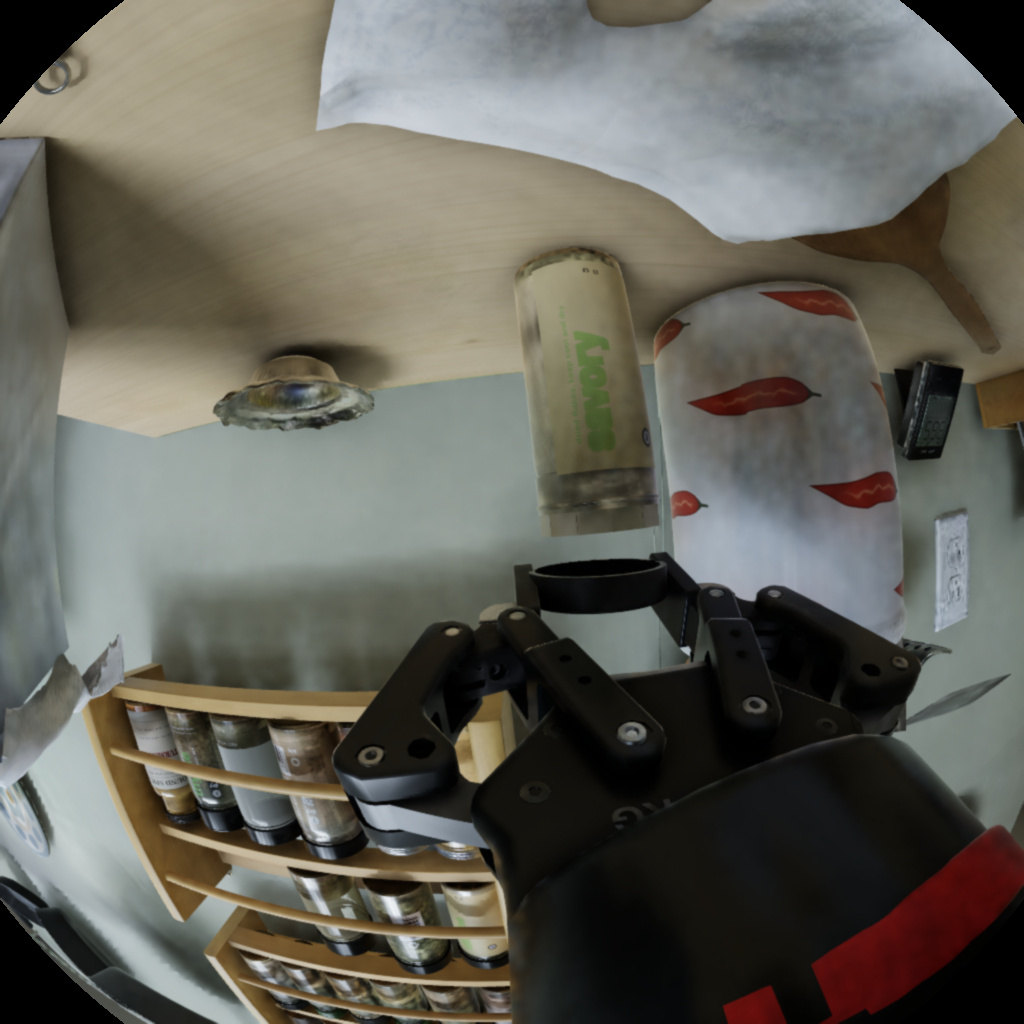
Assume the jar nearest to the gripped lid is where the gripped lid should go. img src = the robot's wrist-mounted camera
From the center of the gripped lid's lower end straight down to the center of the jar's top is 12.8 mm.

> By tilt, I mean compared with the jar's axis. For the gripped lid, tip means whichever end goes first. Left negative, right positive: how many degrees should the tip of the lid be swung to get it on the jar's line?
-2°

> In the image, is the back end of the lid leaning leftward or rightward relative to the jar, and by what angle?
Leftward, 2°

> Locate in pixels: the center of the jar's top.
(601, 530)

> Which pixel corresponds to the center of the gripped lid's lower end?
(597, 566)

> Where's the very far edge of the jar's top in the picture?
(600, 528)

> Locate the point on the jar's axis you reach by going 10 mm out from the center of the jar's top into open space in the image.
(603, 557)

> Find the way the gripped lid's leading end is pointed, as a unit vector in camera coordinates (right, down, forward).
[-0.06, -1.00, 0.01]

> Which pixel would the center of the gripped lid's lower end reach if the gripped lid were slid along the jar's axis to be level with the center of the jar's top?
(594, 531)
